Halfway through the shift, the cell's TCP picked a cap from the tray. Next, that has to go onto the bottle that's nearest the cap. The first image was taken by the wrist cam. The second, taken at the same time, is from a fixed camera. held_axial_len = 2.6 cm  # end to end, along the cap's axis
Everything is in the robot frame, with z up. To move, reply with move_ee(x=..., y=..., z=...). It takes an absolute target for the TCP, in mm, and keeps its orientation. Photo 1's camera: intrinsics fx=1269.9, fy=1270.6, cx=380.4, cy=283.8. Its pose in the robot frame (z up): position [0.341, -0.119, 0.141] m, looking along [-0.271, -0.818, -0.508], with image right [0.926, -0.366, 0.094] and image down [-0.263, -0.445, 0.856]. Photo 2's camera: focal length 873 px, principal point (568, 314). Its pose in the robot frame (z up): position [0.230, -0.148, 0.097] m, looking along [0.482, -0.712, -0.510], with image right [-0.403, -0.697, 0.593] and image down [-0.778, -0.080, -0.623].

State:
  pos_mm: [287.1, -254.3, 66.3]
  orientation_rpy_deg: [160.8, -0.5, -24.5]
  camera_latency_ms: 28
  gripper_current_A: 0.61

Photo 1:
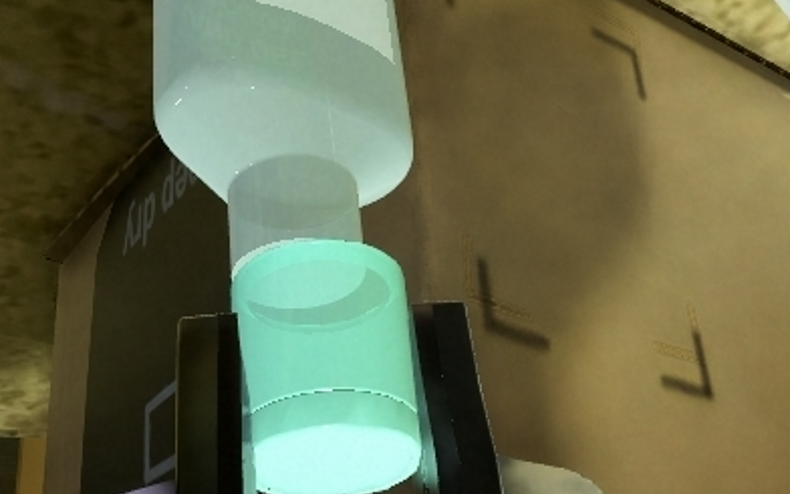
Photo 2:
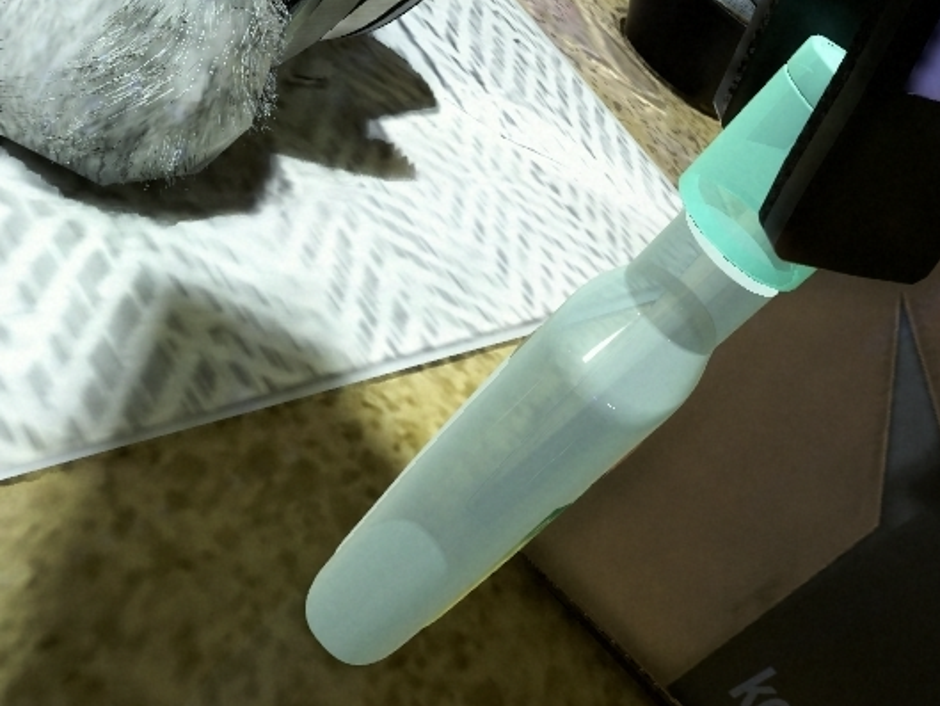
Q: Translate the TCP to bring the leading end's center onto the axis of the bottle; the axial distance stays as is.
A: move_ee(x=285.1, y=-253.1, z=66.3)

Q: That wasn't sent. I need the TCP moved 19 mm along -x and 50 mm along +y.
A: move_ee(x=268.1, y=-204.3, z=66.3)
